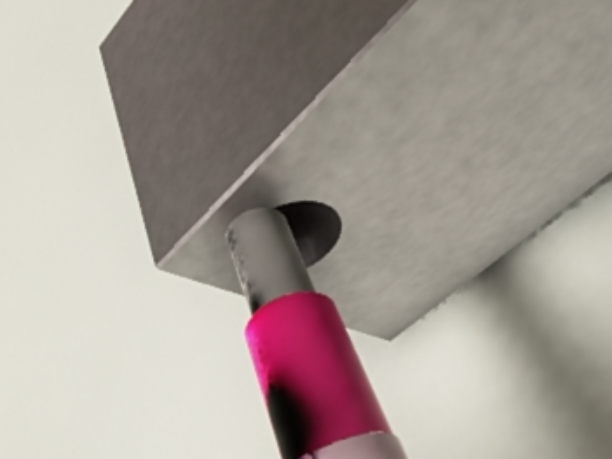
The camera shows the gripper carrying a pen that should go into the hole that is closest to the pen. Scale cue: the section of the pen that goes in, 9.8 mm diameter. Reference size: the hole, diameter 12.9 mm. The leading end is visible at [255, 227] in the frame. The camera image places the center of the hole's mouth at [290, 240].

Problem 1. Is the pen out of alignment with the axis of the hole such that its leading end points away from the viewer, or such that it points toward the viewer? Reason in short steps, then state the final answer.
If it were straight, the pen would be seen about 50° from end-on
It's seen about 48° from end-on
Its back end leans 50 - 48 = 2° toward the viewer, so its leading end points away from the viewer
Answer: Away

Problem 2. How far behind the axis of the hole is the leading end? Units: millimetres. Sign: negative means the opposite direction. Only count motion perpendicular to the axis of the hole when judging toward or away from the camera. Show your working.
Leading end at [255, 227], hole at [290, 240]
Gap along the axis ≈ 0.2 mm
Pushed straight in, it lands at [254, 226]
Its miss has a component of 26.6 px toward the viewer
Scale that way ≈ 5.59 px/mm
Offset = 26.6 / 5.59 = 4.8 mm
Answer: -4.8

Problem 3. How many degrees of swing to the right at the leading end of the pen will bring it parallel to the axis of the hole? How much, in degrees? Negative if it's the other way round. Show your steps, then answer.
Leading end at [255, 227]
20 mm back along its center line: [311, 378]
If it were straight, that would be at [314, 380]
The difference has a component of 1.0 px to the left
At about 10.73 px/mm, that's 1.0 / 10.73 = 0.1 mm
Its back end leans asin(0.1 / 20) = 0° that way
Answer: 0
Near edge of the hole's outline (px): [277, 206]
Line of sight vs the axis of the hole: 52 deg
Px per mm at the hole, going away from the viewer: 5.3
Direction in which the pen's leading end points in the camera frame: [-0.32, -0.75, 0.58]
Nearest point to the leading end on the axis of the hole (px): [290, 241]
